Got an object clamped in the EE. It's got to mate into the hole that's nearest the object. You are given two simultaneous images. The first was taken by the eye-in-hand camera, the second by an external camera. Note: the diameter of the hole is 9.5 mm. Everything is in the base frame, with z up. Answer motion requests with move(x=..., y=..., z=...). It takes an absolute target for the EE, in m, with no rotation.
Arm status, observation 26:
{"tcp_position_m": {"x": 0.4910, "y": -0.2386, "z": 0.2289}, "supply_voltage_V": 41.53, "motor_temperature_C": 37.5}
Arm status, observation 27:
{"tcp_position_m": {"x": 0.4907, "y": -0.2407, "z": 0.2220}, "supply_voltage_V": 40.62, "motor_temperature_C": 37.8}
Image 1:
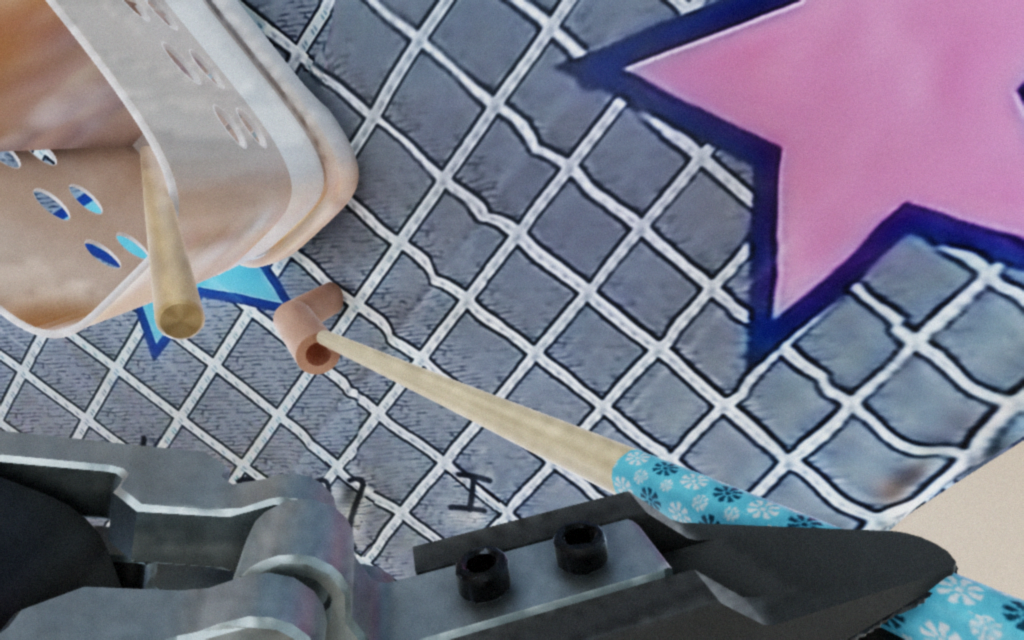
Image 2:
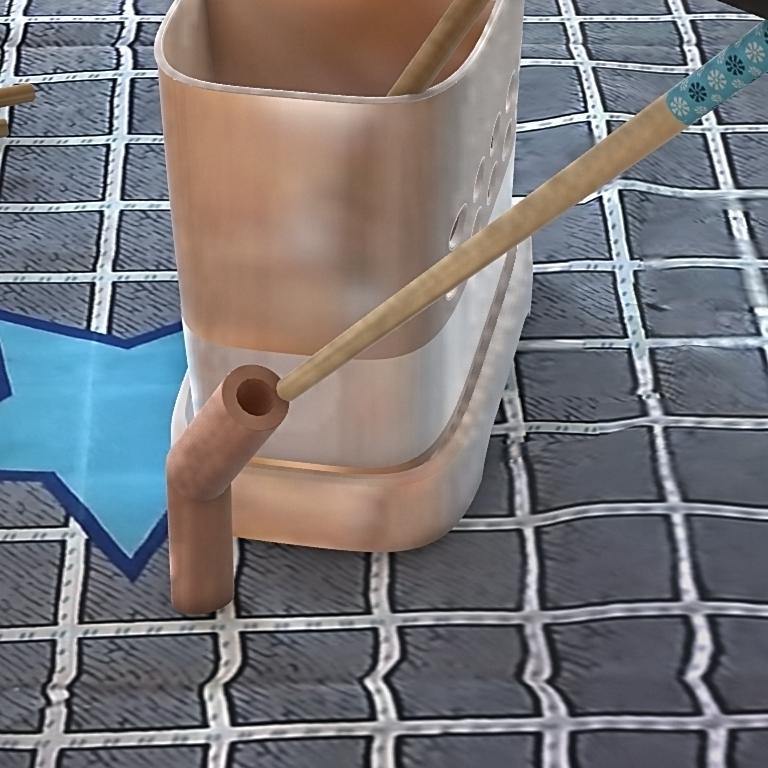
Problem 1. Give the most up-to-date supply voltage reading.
40.62 V
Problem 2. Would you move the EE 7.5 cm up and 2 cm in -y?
move(x=0.4907, y=-0.2607, z=0.2970)
